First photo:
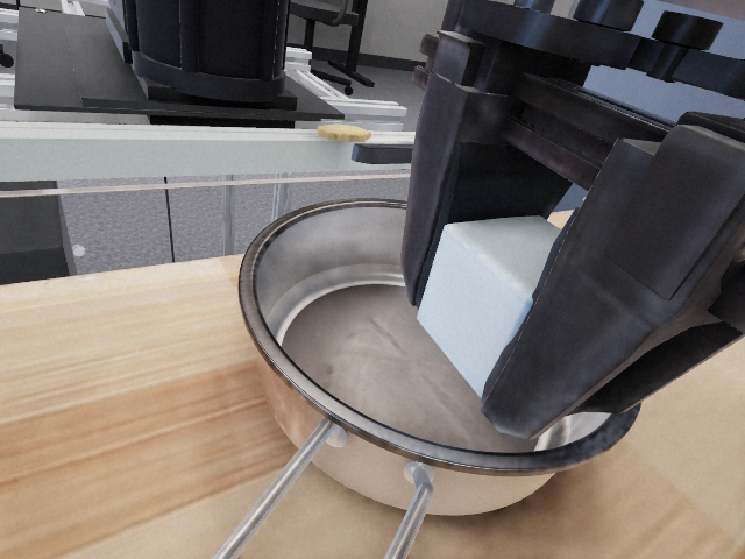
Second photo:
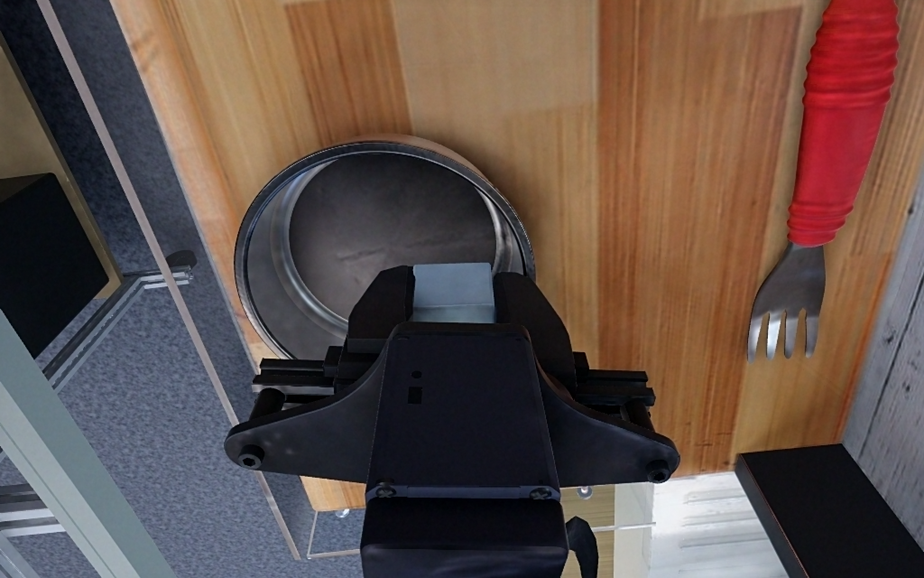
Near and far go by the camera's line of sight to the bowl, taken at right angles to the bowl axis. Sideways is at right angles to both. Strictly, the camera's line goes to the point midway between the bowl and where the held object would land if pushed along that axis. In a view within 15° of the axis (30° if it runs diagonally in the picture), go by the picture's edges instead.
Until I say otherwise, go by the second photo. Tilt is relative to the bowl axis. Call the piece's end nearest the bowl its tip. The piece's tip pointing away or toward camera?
toward
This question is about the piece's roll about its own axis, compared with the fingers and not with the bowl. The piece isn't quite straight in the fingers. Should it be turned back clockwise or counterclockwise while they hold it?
It should be turned back clockwise, 5 degrees.
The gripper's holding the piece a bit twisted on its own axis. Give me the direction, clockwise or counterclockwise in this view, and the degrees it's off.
Counterclockwise, 5°
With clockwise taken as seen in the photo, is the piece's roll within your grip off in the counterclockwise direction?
Yes
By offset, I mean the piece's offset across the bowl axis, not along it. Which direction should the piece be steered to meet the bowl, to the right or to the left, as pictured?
It should be steered to the left.
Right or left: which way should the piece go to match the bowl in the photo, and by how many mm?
Left, 21.5 mm
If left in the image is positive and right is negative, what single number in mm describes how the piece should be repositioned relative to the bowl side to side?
+21.5 mm
